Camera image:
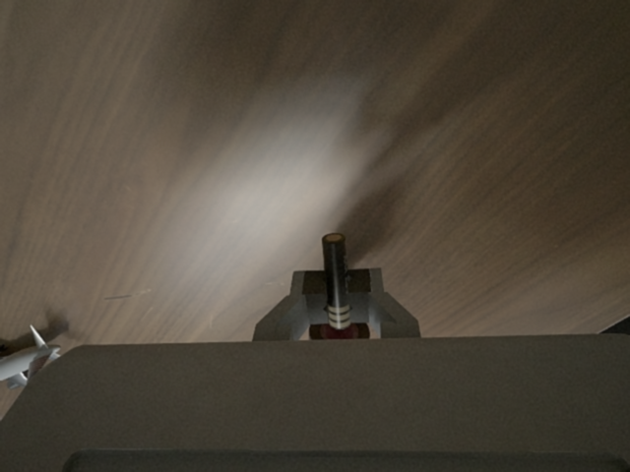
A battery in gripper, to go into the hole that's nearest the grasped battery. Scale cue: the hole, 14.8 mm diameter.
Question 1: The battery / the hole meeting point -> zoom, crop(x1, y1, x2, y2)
crop(280, 230, 440, 390)
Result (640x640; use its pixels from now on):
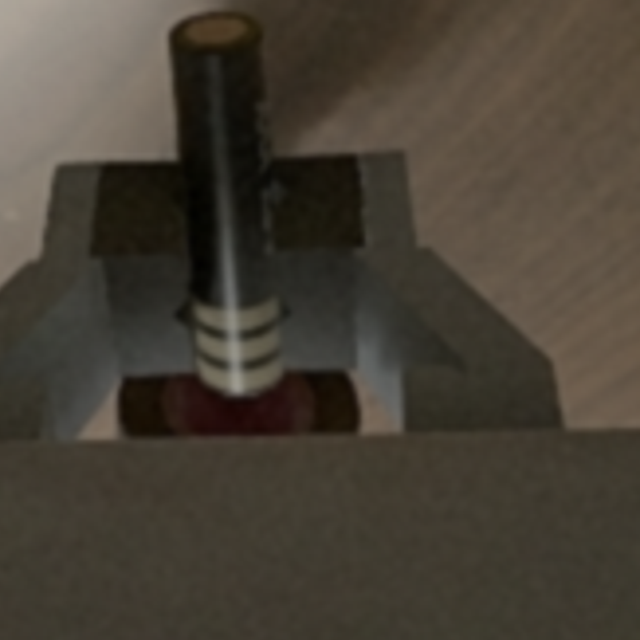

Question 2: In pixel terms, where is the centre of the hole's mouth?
(238,401)

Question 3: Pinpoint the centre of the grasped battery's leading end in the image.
(243,377)

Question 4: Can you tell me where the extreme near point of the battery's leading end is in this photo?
(240,405)

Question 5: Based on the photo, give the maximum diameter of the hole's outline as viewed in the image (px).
124 px

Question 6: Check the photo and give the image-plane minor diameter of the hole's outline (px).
93 px

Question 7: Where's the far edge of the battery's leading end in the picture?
(245,351)

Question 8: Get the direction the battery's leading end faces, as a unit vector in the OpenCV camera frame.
[0.09, 0.90, 0.42]

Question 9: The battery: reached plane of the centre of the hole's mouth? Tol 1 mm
no

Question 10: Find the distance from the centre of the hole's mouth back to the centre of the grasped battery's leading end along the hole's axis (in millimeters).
7.9 mm

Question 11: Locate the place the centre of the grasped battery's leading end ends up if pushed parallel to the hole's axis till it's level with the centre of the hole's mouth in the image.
(239,424)

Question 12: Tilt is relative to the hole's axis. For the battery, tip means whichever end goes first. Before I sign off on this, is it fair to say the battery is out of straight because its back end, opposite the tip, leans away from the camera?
Yes

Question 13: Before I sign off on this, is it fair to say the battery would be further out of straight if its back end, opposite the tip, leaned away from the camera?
Yes

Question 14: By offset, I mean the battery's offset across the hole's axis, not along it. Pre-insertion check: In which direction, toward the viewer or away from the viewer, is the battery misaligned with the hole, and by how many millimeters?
Toward the viewer, 3.6 mm

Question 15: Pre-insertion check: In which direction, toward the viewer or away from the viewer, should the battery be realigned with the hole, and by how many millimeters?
Away from the viewer, 3.6 mm
